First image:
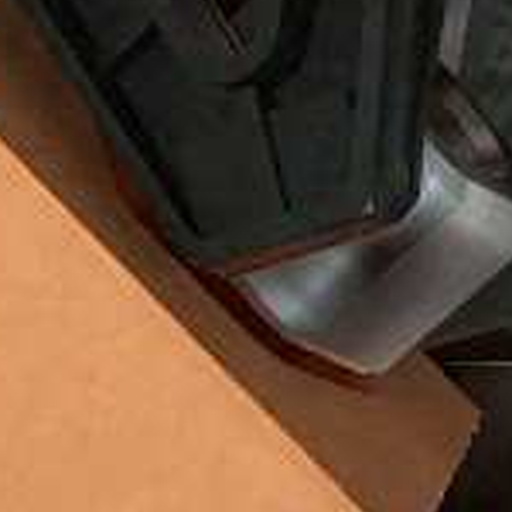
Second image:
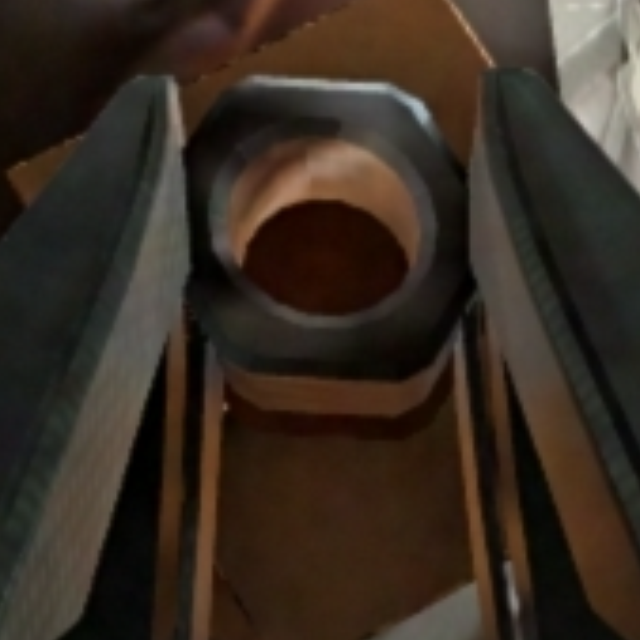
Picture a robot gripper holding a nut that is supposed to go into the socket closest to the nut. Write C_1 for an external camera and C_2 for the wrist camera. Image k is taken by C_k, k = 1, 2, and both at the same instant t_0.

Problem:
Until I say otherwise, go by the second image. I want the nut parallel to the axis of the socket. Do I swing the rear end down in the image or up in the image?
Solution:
down

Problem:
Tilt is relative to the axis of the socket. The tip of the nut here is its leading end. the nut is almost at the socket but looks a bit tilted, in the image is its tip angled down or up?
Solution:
its tip is angled down.
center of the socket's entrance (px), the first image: (234, 252)
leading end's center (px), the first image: (250, 245)
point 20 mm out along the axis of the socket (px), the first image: (447, 38)
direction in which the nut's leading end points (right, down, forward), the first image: [-0.70, 0.67, 0.23]
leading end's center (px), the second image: (326, 281)
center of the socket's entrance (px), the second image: (328, 289)
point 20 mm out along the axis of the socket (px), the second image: (325, 227)
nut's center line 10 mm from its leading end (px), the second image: (324, 243)
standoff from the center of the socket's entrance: 1.2 mm
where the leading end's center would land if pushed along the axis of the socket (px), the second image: (327, 284)
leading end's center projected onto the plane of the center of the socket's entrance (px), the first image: (238, 257)
